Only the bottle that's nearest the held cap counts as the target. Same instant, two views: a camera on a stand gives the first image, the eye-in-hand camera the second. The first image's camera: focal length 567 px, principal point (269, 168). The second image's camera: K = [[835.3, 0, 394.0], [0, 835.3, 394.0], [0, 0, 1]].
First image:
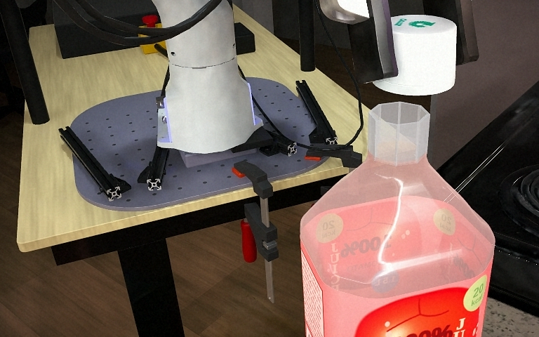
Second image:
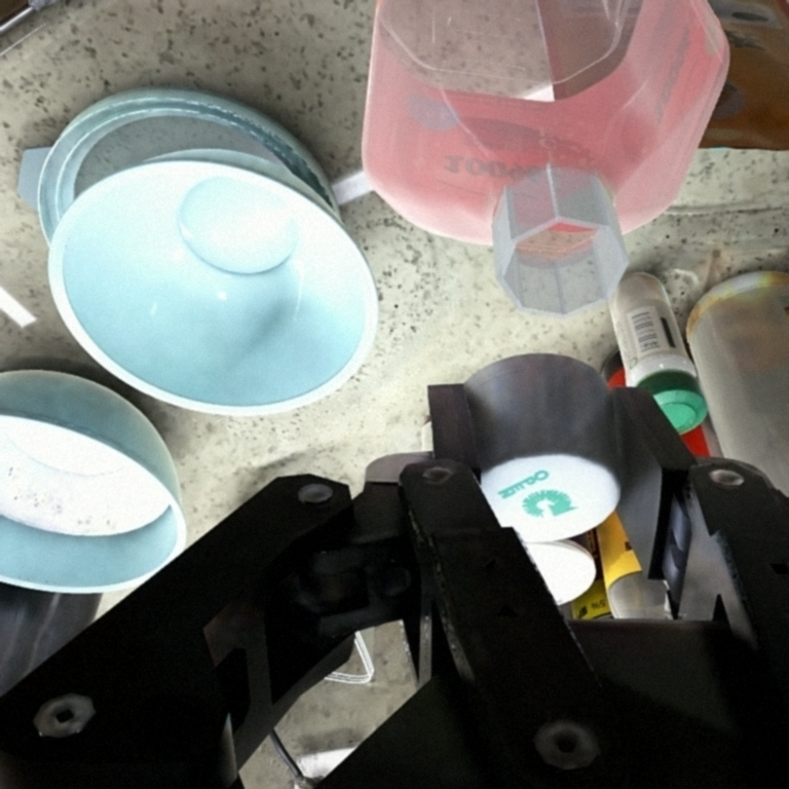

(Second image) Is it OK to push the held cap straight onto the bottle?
No. Move the held cap 10.1 mm to the right and 16.4 mm toward the viewer. Then slide it straight on.
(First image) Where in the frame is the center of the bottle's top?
(398, 113)
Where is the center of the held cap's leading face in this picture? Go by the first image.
(412, 80)
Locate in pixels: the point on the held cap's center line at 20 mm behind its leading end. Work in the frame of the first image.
(416, 32)
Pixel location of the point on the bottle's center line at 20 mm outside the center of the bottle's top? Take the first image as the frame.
(400, 71)
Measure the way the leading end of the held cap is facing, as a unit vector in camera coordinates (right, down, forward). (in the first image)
[0.04, 0.87, 0.49]
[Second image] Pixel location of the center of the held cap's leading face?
(530, 408)
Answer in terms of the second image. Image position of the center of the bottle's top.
(561, 270)
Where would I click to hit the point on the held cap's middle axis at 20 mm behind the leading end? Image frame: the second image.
(541, 486)
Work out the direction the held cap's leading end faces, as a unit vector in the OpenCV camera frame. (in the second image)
[0.01, -0.73, 0.68]
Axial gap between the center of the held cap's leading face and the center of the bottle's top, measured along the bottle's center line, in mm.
22.5 mm
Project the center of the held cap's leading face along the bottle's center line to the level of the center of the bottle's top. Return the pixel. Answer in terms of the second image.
(522, 335)
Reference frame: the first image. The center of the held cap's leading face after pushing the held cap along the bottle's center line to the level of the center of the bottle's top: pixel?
(409, 130)
